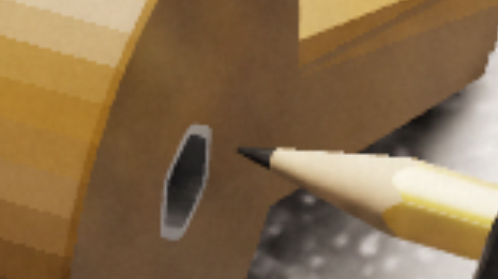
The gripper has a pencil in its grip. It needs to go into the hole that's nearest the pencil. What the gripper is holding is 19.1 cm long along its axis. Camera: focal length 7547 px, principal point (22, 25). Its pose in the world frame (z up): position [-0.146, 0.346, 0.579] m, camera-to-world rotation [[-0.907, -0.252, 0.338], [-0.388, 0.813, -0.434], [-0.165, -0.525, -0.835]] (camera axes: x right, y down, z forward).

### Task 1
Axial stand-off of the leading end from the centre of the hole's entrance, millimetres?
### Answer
1.8 mm

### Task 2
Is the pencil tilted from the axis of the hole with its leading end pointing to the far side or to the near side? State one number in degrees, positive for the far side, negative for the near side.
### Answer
0.8

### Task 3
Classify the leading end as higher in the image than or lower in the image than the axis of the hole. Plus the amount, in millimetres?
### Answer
higher, 3.9 mm

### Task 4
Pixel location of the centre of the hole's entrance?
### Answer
(185, 181)

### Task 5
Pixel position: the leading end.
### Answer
(237, 149)

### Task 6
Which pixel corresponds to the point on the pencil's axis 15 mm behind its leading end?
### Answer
(397, 196)

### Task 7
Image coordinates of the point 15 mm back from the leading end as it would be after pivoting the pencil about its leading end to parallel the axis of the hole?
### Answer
(398, 194)

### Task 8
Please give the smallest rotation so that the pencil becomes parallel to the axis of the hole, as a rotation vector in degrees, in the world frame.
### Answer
[0, 0, 1]

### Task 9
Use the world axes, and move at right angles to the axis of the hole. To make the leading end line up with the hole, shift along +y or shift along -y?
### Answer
+y

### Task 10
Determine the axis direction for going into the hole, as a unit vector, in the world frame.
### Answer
[1.00, 0.00, 0.00]

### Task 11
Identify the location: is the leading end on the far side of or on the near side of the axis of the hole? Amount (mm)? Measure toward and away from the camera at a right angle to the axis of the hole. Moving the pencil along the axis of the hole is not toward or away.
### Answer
far side, 5.7 mm

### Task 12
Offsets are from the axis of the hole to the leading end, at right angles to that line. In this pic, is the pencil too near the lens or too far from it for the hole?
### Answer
Too far

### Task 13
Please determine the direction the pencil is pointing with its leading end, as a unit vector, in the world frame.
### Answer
[1.00, -0.02, -0.01]

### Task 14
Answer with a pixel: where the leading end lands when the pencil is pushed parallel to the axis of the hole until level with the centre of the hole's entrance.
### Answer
(218, 143)
